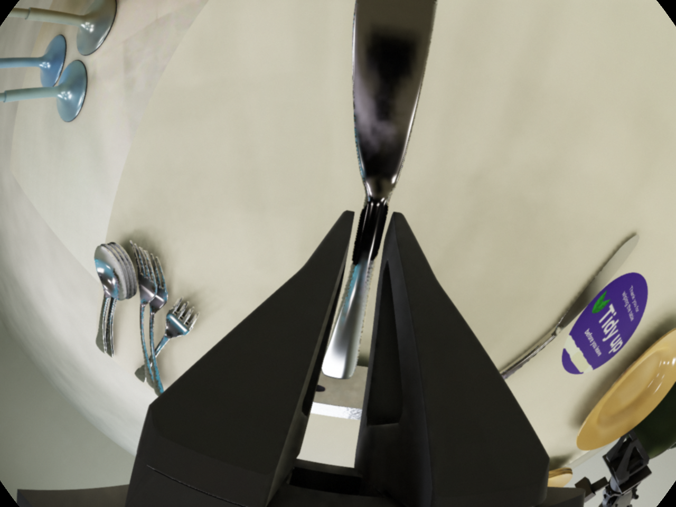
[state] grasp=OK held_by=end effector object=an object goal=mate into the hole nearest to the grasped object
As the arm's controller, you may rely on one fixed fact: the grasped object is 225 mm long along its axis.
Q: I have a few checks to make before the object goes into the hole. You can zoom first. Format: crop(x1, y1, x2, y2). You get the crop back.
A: crop(290, 310, 400, 420)
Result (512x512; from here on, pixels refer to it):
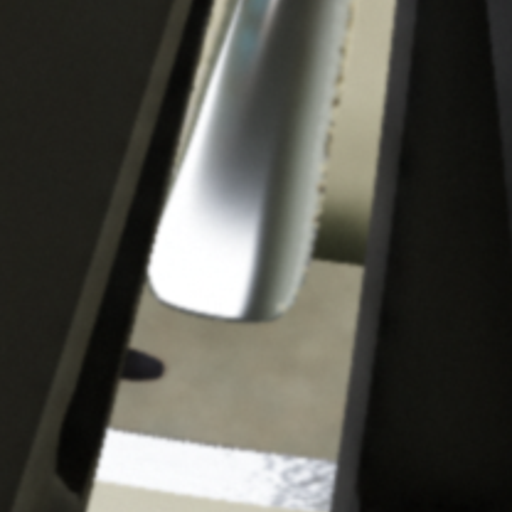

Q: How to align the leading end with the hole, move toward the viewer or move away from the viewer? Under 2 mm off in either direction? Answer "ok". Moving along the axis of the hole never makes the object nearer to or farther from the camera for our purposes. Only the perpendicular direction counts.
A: Away
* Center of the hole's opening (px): (97, 358)
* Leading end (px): (214, 314)
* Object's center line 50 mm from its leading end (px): (270, 82)
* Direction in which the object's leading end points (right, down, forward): [-0.11, 0.78, 0.62]
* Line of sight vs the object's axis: 27°
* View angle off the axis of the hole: 23°
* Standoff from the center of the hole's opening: 32.1 mm
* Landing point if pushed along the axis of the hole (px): (190, 405)
